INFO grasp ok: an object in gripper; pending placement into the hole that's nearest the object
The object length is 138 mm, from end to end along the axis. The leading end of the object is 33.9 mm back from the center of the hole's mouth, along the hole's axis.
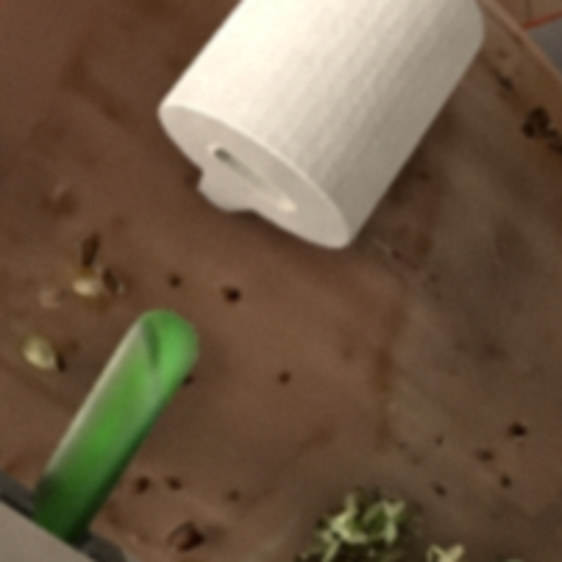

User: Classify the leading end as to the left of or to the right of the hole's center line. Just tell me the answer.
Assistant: right
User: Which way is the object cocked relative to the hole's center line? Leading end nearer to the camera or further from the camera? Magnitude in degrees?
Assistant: 9° further
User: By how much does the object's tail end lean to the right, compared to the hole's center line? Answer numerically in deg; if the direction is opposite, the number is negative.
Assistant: 3
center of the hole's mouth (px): (252, 178)
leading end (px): (179, 318)
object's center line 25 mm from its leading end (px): (116, 416)
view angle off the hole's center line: 76°
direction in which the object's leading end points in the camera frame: [0.54, -0.83, 0.15]
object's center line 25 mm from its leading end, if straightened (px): (111, 412)
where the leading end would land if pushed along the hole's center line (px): (270, 193)
